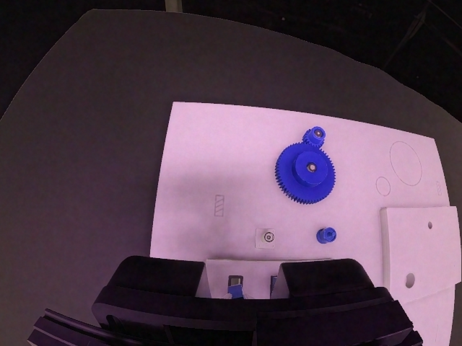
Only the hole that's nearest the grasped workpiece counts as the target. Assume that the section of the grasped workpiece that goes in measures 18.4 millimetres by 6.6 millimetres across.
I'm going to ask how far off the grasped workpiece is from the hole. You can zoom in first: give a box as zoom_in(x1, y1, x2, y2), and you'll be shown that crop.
zoom_in(180, 230, 280, 330)
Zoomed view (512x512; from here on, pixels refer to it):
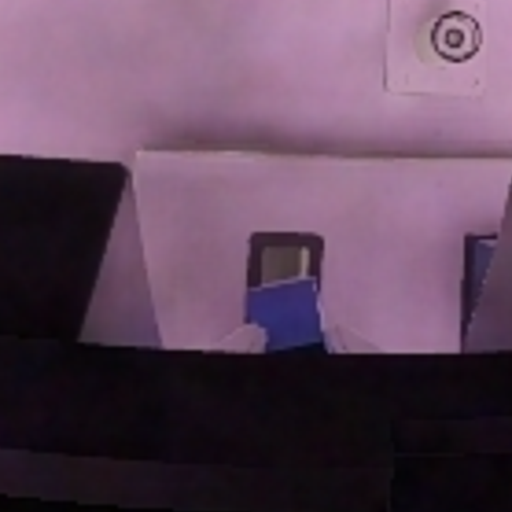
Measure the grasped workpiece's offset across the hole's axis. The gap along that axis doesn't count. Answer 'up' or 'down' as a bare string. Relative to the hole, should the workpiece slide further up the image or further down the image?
up
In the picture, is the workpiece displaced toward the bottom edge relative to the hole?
Yes
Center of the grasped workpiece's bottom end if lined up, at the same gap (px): (294, 321)
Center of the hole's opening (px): (283, 304)
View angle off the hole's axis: 10°
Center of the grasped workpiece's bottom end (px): (295, 338)
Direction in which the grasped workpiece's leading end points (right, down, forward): [0.02, 0.30, 0.95]
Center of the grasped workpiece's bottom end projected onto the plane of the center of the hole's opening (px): (284, 320)
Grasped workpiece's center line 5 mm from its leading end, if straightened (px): (298, 344)
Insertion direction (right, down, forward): [-0.07, 0.35, 0.93]
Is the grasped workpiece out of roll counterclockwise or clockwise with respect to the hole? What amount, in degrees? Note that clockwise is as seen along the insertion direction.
Counterclockwise, 14°
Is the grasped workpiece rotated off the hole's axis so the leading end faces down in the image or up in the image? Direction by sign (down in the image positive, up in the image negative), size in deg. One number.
-3
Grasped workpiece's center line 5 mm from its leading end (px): (295, 346)
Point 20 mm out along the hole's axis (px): (295, 324)
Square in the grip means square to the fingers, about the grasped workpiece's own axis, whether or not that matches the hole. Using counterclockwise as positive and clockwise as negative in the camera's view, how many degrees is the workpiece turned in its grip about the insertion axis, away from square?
+13°
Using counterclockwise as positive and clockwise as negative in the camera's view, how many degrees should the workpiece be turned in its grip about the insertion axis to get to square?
-13°
